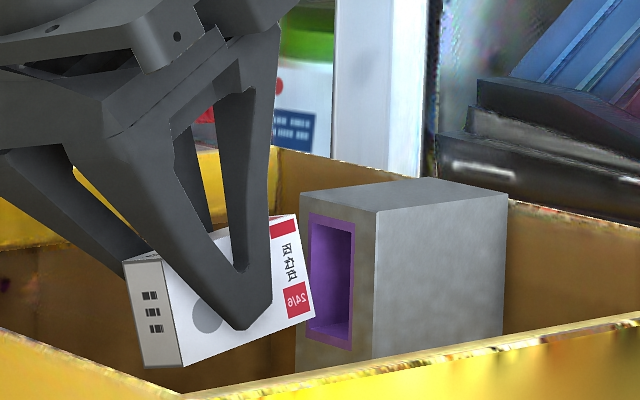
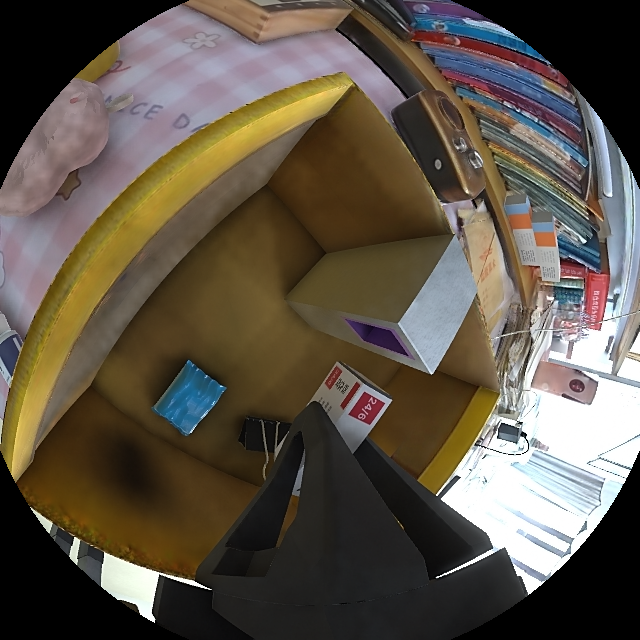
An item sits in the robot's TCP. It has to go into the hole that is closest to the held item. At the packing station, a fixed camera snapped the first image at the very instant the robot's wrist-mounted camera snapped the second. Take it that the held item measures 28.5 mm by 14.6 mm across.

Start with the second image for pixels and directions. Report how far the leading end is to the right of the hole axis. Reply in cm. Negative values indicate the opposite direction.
0.6
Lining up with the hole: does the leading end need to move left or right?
left
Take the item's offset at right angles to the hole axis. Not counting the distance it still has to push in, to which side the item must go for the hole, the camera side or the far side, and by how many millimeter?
To the far side, 4 mm.
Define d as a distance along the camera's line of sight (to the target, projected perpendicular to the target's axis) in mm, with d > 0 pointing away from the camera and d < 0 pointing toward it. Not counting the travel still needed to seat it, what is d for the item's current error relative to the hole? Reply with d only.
-4
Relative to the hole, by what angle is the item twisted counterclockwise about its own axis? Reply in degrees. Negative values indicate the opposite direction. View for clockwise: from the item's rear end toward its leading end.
12
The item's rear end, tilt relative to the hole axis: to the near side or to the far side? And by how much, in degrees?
far side, 10 degrees
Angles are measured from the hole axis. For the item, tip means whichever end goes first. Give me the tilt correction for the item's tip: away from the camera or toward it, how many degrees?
Away from the camera, 10°
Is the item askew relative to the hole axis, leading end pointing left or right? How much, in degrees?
left, 4 degrees
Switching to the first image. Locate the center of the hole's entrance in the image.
(329, 281)
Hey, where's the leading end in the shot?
(288, 265)
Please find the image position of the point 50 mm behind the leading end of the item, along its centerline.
(162, 310)
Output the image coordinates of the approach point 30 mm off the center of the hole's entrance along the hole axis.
(245, 294)
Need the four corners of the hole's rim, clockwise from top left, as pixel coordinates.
(311, 222), (351, 232), (348, 341), (309, 329)
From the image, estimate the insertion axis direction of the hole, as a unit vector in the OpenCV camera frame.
[0.76, -0.10, 0.64]
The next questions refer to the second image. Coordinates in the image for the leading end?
(363, 377)
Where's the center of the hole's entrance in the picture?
(375, 336)
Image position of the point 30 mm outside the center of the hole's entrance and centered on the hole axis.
(331, 392)
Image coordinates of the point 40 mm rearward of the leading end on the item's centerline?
(308, 453)
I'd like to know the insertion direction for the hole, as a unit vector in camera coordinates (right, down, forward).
[0.63, -0.74, 0.21]
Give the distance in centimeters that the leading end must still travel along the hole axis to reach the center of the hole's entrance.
1.7 cm
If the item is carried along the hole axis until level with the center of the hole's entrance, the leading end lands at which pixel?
(388, 343)
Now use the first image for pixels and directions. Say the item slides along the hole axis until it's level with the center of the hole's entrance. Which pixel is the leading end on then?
(336, 258)
